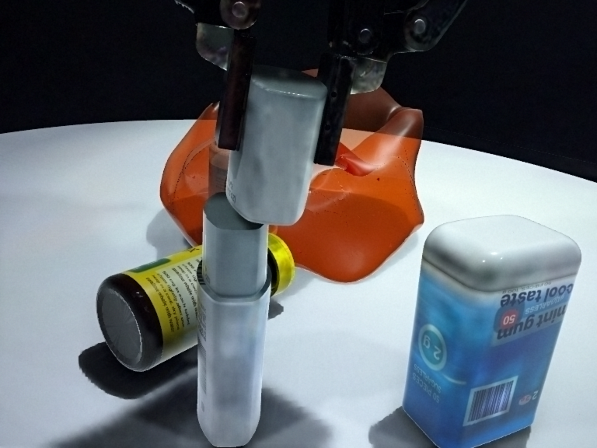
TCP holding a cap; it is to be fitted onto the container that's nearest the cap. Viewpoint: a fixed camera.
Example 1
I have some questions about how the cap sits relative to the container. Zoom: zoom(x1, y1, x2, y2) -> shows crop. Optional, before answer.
zoom(140, 60, 390, 310)
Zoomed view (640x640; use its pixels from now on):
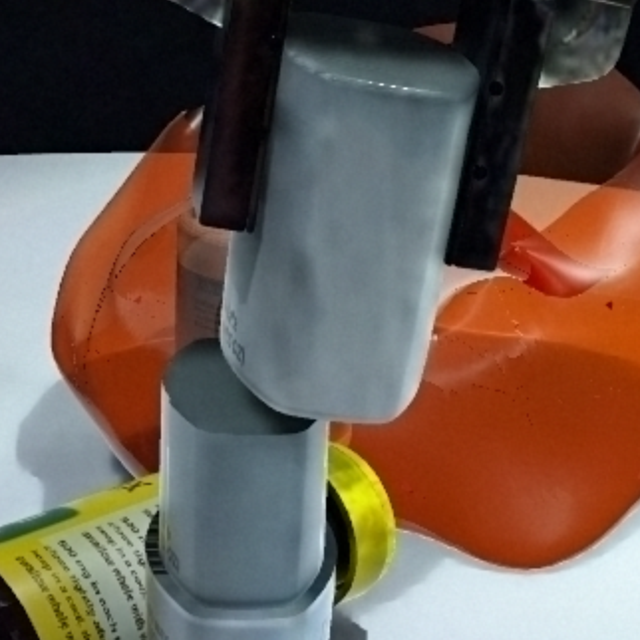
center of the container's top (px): x=247, y=379
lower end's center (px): x=320, y=350
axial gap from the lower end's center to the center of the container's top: 5.4 mm
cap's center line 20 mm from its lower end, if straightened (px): x=329, y=221
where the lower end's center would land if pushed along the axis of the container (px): x=318, y=383

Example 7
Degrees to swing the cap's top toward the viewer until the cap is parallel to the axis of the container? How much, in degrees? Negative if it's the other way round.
-4

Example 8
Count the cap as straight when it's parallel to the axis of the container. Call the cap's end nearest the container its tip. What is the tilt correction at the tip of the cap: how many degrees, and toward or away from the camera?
4° toward the camera

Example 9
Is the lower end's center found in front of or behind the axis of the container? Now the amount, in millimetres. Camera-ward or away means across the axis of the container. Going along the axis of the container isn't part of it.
behind, 0.3 mm

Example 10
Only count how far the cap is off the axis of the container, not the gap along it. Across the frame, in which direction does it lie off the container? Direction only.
right

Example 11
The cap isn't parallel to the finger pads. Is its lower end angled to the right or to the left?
right

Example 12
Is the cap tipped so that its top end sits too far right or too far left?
right

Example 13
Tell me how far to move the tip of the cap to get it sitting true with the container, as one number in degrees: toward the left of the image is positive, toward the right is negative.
-5°
